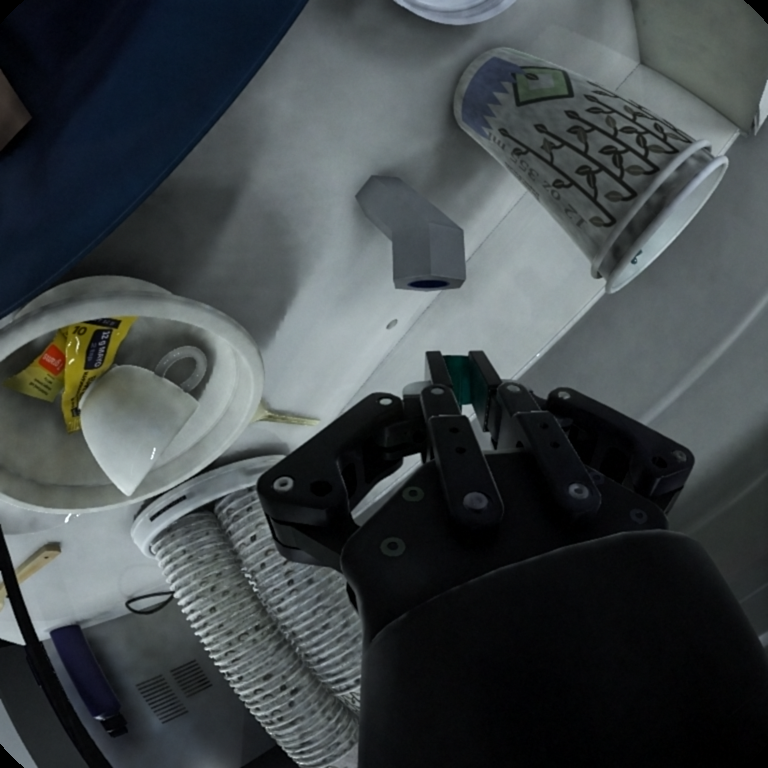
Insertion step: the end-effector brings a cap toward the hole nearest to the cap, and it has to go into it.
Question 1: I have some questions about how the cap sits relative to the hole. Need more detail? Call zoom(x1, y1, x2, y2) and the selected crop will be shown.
zoom(410, 260, 590, 440)
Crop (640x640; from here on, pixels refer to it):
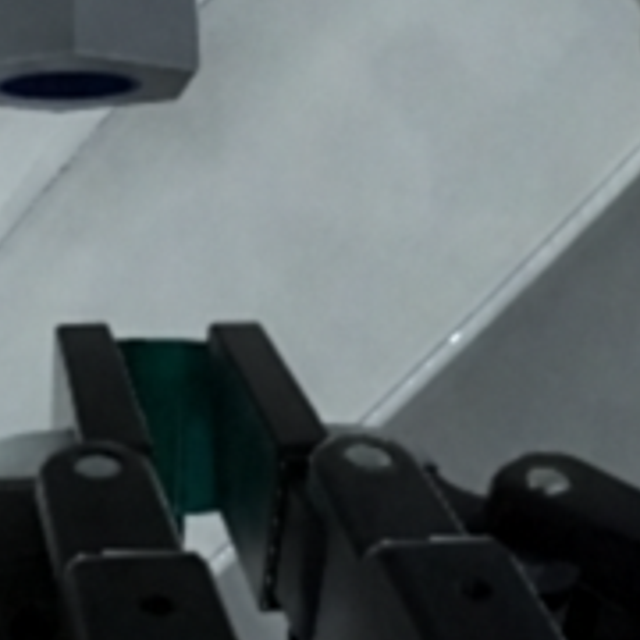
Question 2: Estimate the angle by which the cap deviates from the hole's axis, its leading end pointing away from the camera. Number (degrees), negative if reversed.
1.3
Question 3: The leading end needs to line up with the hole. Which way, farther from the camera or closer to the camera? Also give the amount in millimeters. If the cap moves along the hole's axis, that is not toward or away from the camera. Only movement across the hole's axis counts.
Can't tell exactly from this view: somewhere between 4 mm closer and 6 mm farther. A closer look or another angle would help.
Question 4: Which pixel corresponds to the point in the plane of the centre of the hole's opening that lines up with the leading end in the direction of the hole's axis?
(150, 80)
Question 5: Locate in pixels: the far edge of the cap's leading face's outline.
(155, 342)
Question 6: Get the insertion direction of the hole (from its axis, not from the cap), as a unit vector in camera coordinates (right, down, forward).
[-0.02, -1.00, -0.06]
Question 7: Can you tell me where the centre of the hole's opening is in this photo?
(66, 86)
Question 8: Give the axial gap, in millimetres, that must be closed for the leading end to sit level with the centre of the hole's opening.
36 mm
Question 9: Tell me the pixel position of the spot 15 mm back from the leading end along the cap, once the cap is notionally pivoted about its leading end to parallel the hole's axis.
(158, 451)
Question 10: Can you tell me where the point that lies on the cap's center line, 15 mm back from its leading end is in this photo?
(155, 451)
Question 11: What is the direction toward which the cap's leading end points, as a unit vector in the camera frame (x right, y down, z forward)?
[0.01, -1.00, -0.04]
